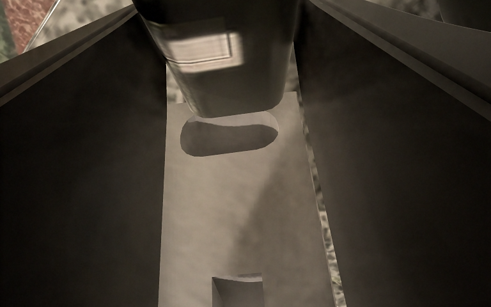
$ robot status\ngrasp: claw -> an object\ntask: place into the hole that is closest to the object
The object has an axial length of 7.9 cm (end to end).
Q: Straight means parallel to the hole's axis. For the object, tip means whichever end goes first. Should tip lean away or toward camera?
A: toward
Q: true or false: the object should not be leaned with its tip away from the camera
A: true
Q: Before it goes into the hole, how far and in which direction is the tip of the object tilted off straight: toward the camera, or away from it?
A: 23° away from the camera
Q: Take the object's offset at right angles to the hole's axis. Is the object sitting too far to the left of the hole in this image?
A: No
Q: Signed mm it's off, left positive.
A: -3.3 mm
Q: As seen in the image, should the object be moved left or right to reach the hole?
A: Left
